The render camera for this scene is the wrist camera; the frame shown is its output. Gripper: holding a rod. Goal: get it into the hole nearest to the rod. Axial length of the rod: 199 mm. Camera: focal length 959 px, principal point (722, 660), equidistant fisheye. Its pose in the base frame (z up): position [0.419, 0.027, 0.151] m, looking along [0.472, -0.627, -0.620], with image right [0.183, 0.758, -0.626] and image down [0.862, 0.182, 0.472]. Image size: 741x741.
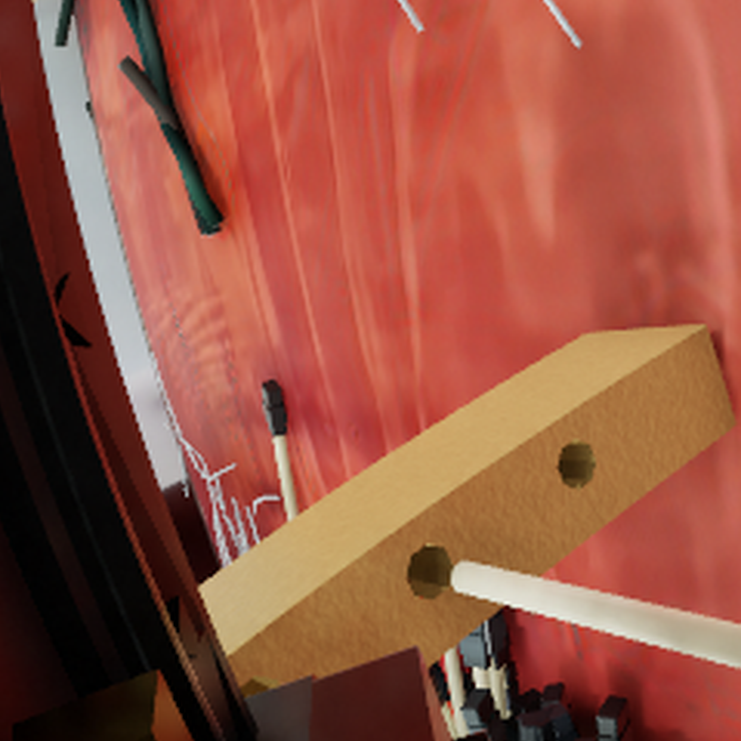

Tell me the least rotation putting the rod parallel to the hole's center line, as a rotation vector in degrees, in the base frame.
[-1, 0, 1]

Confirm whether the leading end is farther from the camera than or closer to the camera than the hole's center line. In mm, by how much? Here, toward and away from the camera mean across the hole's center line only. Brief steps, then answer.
Leading end at (464, 576), hole at (430, 572)
Gap along the axis ≈ 12.0 mm
Pushed straight in, it lands at (423, 568)
Its miss has a component of 7.6 px closer to the camera
Scale that way ≈ 5.1 px/mm
Offset = 7.6 / 5.1 = 1.5 mm
=> closer, 1.5 mm

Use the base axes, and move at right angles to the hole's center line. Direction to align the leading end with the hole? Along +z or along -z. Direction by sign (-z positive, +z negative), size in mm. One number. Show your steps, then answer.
Move down in the image ≈ 0.4 mm, along [0.82, 0.00, 0.58]
Move farther from the camera ≈ 1.5 mm, along [0.58, 0.00, -0.82]
z: 0.4 × 0.58 + 1.5 × -0.82 = -1.0 mm
=> +1.0

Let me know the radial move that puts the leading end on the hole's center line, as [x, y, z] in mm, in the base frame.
[1.2, 0.0, -1.0]

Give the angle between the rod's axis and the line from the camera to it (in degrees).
35 degrees

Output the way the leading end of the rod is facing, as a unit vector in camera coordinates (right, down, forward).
[-0.75, -0.20, 0.63]

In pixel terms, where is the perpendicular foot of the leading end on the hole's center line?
(471, 580)
